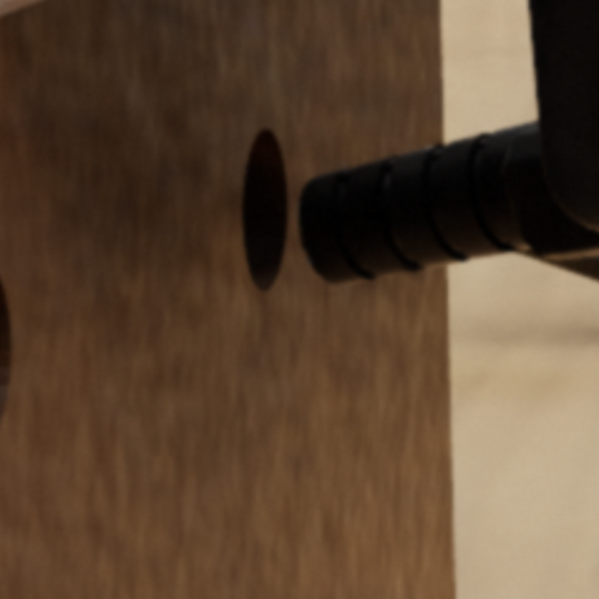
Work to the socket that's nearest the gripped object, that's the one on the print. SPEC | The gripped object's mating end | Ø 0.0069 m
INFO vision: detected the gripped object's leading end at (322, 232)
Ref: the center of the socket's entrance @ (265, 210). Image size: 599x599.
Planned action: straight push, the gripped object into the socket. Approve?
Not yet. Swing the gripped object's tail end 12 deg down in the image and 14 deg away from the camera, pivoting on its leading end. Shift the gripped object 1 mm up in the image and 2 mm towards the camera. Then guide it straight in.

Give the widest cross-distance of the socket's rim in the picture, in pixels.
163 px

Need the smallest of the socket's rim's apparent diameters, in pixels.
45 px

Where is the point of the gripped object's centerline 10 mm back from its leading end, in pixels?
(475, 197)

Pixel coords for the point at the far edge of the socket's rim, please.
(287, 210)

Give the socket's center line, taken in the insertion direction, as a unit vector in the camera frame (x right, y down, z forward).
[-0.94, -0.01, 0.34]

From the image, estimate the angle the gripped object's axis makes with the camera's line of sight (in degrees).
61 deg

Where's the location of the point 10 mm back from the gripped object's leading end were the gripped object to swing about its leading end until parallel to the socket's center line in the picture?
(494, 234)

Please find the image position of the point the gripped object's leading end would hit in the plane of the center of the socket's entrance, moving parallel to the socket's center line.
(276, 231)
